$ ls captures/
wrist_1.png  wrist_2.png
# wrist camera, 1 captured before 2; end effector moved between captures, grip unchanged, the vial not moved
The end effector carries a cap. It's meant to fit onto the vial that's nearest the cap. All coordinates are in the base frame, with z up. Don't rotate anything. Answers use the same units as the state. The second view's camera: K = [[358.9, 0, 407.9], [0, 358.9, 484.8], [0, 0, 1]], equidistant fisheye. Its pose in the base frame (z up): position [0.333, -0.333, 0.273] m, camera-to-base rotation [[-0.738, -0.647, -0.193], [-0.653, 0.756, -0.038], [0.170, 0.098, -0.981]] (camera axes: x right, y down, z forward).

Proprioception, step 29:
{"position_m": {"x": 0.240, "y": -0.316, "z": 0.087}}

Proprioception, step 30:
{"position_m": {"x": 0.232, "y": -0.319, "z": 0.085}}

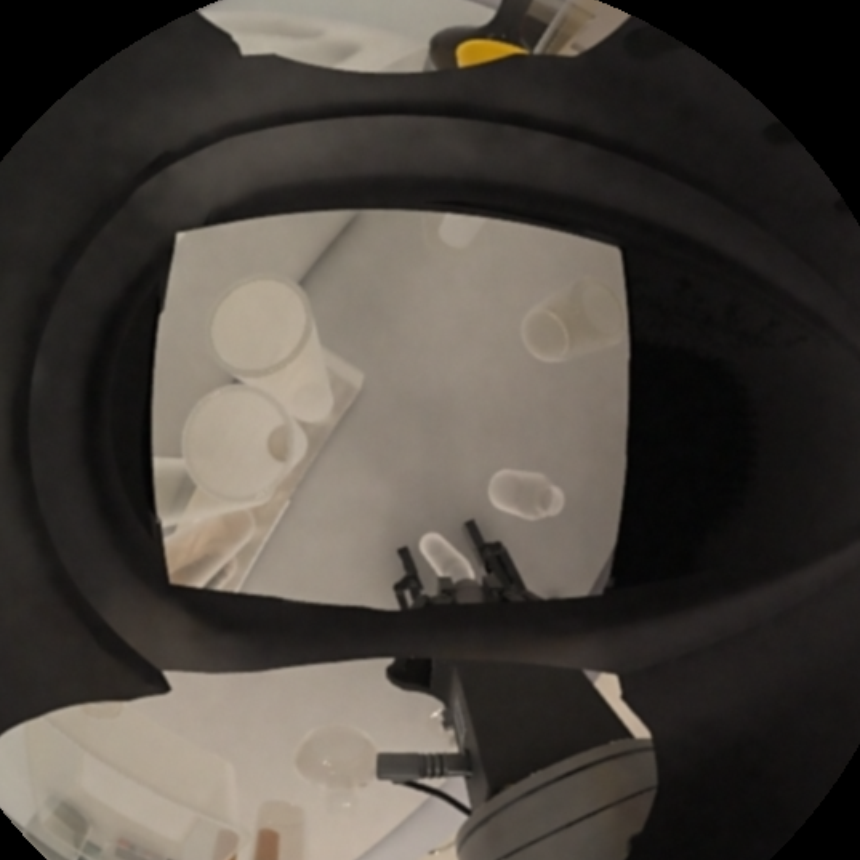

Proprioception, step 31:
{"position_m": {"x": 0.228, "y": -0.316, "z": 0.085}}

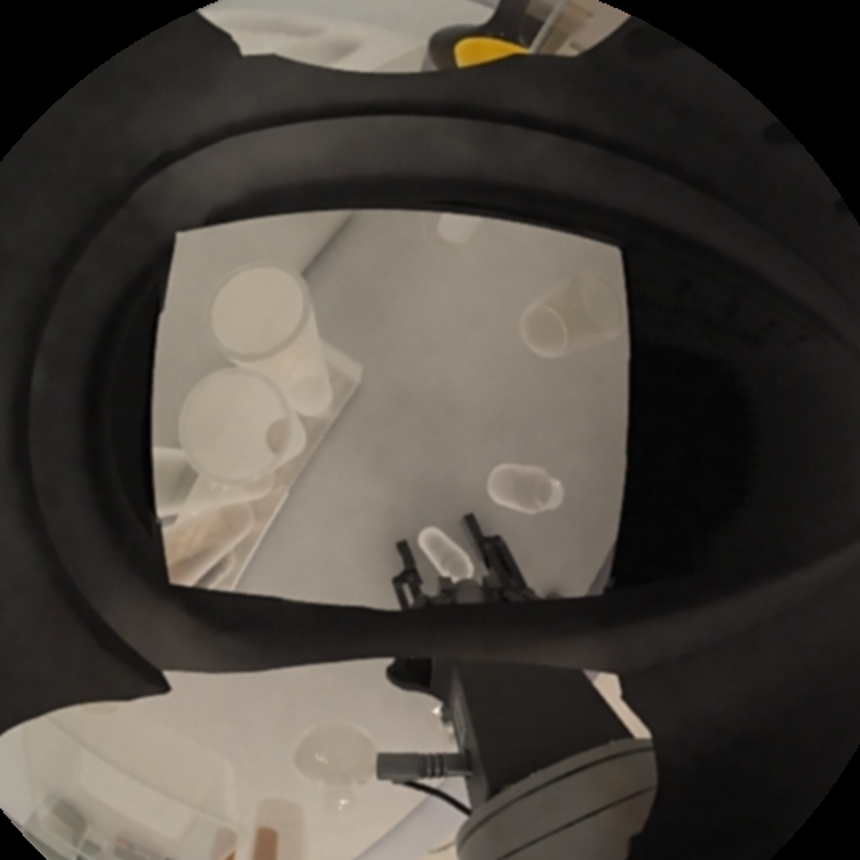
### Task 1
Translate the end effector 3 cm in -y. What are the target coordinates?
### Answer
{"x": 0.228, "y": -0.346, "z": 0.085}
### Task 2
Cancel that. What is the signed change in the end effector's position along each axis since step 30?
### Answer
{"x": -0.004, "y": 0.003, "z": 0.000}
